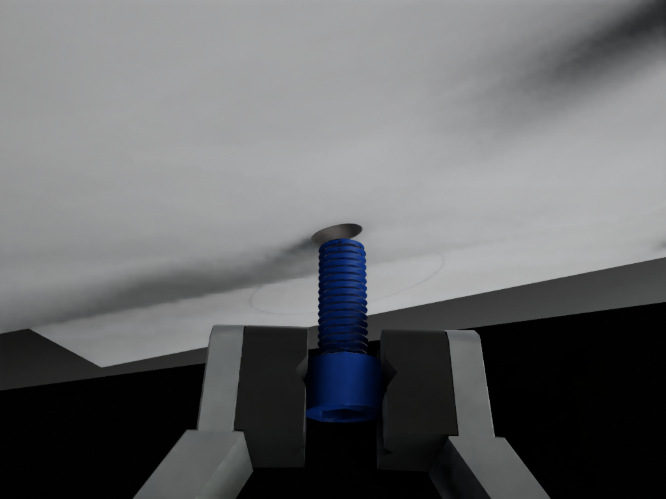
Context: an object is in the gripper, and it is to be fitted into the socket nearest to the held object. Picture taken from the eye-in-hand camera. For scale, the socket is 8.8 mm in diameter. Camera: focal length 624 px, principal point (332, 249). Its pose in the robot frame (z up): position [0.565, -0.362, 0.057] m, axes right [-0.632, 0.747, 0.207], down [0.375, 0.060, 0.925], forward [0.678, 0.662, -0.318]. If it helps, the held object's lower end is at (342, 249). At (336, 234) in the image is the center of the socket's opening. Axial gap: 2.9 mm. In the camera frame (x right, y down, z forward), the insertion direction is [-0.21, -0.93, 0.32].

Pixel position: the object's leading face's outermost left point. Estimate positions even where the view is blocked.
(318, 250)
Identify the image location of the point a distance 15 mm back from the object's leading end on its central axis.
(342, 331)
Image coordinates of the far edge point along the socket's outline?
(338, 243)
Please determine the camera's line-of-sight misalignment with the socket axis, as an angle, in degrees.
70
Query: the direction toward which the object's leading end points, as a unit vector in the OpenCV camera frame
[0.00, -0.89, 0.45]
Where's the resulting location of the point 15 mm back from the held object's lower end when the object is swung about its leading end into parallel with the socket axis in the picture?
(361, 333)
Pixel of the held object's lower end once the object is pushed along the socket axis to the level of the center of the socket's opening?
(338, 234)
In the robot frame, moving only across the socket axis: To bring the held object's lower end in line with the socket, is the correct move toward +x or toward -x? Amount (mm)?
0.5 mm +x
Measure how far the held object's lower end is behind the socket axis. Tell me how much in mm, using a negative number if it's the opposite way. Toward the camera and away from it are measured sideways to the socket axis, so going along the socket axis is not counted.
-0.2
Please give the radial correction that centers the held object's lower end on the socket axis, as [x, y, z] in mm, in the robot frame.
[0.5, -0.1, 0.0]
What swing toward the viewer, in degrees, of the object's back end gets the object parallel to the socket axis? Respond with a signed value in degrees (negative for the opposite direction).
-9
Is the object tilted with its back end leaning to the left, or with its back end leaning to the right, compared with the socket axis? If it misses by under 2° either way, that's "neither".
left
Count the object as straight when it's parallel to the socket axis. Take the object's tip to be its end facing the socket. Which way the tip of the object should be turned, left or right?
It should be turned to the left.
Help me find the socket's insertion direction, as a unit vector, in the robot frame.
[0.00, 0.00, -1.00]
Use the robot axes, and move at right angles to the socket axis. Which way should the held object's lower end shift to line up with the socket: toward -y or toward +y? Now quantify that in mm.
0.1 mm -y
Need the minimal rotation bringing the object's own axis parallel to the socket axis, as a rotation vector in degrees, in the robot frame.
[-14, -2, 0]
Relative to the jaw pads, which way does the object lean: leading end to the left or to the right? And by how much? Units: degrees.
1° left
